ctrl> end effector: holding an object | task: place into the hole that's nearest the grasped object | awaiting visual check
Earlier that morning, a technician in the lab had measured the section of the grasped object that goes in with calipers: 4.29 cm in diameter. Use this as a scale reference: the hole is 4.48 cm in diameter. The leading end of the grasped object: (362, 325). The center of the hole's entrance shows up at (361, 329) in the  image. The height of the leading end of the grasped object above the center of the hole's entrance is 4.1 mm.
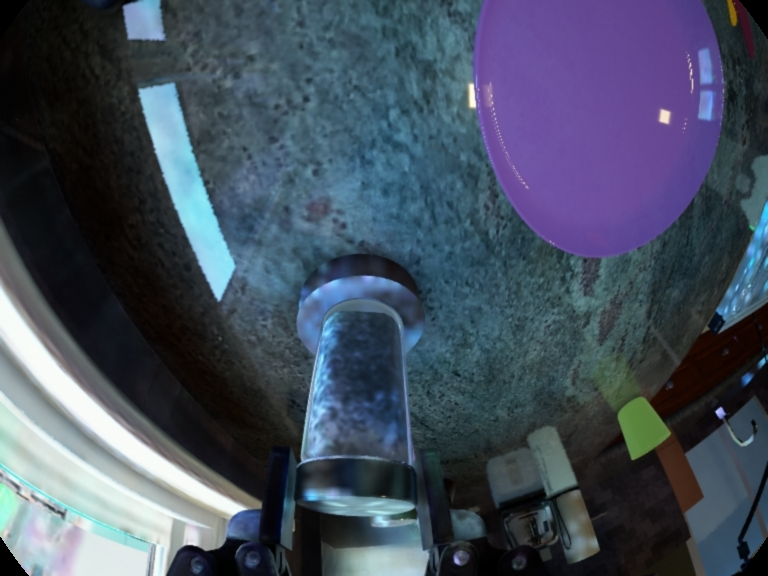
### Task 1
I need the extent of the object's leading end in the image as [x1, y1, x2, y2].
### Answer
[322, 295, 402, 350]
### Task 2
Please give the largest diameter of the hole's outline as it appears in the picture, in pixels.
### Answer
82 px
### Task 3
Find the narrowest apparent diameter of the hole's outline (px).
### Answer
57 px
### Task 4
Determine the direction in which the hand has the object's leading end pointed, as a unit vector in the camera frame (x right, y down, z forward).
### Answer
[-0.01, -0.64, 0.77]
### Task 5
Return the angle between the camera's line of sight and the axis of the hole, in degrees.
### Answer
46°
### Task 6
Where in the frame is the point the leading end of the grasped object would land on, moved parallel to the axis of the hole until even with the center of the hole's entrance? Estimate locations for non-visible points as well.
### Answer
(361, 320)
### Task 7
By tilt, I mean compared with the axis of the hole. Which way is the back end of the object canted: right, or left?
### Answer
It's canted left.
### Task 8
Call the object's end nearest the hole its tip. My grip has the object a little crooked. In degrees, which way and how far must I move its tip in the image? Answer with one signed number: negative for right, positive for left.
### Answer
5°
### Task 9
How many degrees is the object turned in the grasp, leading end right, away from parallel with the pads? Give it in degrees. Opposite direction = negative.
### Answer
3
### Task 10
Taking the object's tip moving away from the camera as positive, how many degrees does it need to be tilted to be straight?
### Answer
2°
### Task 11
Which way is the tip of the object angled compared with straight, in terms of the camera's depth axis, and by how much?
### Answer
Toward the camera, 2°
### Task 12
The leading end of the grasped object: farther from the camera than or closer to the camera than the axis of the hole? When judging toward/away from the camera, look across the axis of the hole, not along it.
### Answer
closer
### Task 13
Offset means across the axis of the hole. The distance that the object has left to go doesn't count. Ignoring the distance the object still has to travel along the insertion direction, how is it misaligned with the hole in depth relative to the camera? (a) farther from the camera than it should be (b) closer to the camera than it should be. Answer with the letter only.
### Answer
b
